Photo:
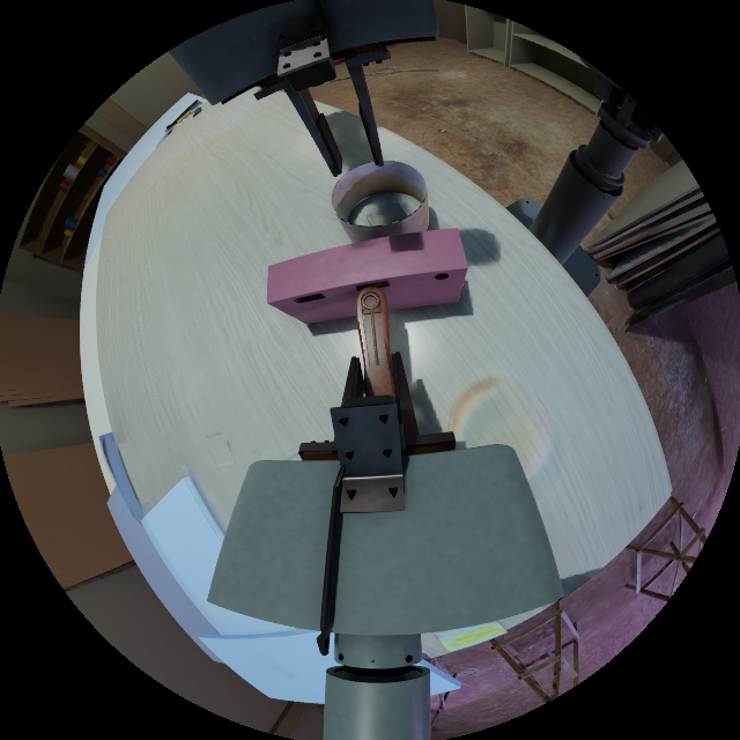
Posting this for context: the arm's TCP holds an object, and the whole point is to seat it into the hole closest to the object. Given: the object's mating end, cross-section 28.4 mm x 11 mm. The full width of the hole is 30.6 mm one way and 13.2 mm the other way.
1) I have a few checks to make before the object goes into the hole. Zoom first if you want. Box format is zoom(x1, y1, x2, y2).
zoom(290, 250, 450, 410)
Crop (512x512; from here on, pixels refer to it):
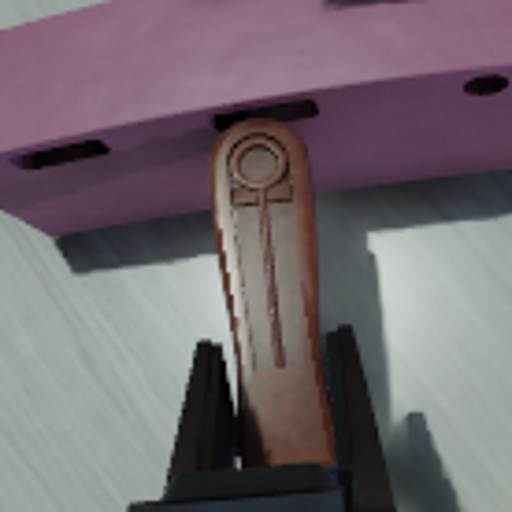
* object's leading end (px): (254, 122)
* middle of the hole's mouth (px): (263, 116)
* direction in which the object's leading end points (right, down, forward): [-0.09, -0.99, 0.10]
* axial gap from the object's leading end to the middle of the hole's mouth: 0 mm
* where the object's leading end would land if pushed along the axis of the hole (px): (254, 122)

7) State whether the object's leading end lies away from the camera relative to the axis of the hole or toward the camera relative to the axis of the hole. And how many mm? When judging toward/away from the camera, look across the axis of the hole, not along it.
Hard to tell from this view: probably between 6 mm toward and 6 mm away. A closer look or another angle would help.

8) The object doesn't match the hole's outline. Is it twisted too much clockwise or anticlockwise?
clockwise
